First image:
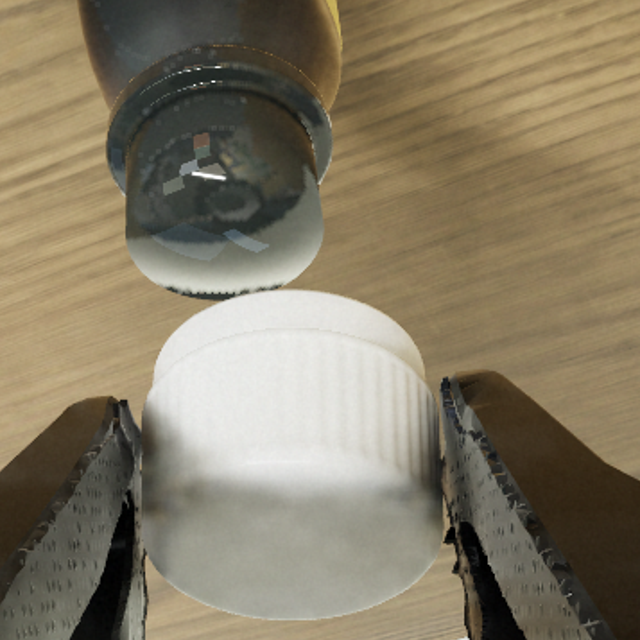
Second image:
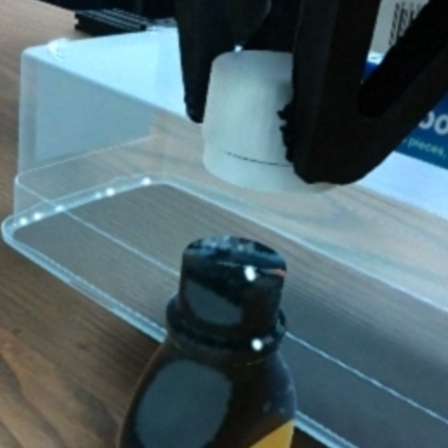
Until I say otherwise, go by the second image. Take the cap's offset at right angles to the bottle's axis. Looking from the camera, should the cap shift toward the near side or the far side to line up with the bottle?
Far side

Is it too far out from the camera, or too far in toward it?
Too far in toward the camera, 3.6 mm.

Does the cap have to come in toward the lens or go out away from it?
out

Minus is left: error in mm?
5.3 mm

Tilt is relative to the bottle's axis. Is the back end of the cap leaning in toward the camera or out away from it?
away

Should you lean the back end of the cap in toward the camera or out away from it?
toward
